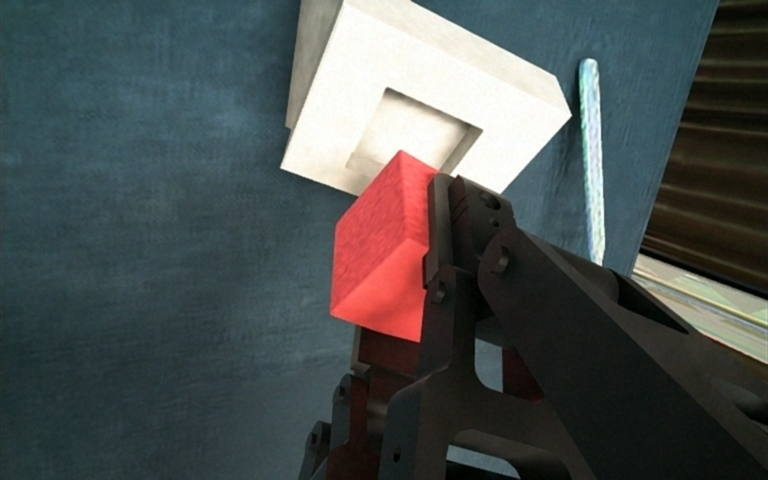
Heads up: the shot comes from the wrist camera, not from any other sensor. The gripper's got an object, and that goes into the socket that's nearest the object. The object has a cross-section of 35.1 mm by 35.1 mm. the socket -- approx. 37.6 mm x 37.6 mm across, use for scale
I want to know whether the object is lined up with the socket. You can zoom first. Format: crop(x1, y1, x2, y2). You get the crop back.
crop(280, 20, 600, 340)
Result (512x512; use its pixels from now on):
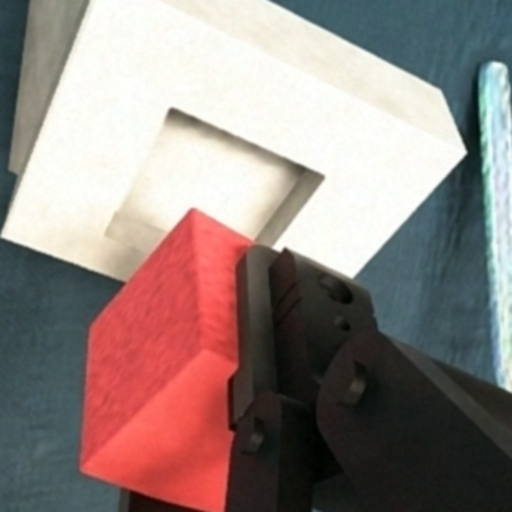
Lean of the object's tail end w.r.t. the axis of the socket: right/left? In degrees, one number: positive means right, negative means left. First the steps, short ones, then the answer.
Leading end at [211, 308]
30 mm back along its center line: [223, 429]
If it were straight, that would be at [211, 433]
The difference has a component of 11.3 px right
At about 5.93 px/mm, that's 11.3 / 5.93 = 1.9 mm
Its tail end leans asin(1.9 / 30) = 4° that way, so its leading end points left
Answer: 4
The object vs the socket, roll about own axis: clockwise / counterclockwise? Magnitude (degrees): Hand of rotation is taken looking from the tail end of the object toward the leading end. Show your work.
Across its leading end, its midline runs from [136, 269] to [278, 342]
Matched to the socket, that would run from [128, 280] to [287, 333]
So it's rolled about 10° clockwise
Answer: Clockwise, 10°
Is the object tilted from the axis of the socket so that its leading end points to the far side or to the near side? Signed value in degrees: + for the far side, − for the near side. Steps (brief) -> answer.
Leading end at [211, 308]
30 mm back along its center line: [223, 429]
If it were straight, that would be at [211, 433]
The difference has a component of 4.4 px to the near side
At about 3.42 px/mm, that's 4.4 / 3.42 = 1.3 mm
Its tail end leans asin(1.3 / 30) = 2° that way, so its leading end points to the far side
Answer: 2
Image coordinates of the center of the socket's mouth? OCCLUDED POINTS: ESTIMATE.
[209, 207]
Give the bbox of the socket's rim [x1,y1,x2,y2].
[102, 105, 327, 288]
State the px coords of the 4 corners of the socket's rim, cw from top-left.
[170, 105], [327, 176], [241, 288], [102, 236]
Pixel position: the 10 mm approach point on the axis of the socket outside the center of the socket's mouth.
[210, 235]
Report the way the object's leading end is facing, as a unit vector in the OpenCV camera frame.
[-0.03, -0.72, 0.69]
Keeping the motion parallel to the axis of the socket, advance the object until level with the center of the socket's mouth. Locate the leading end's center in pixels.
[210, 206]
